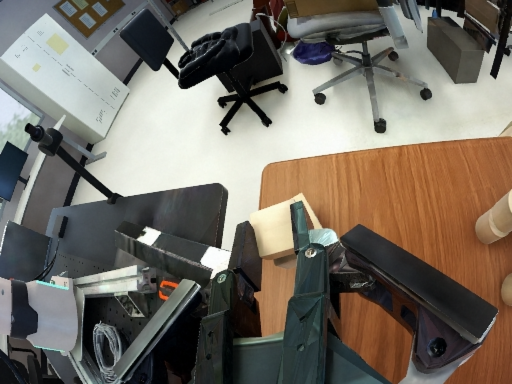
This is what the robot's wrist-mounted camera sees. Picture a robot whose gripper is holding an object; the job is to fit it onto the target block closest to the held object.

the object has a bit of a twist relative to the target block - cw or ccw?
cw
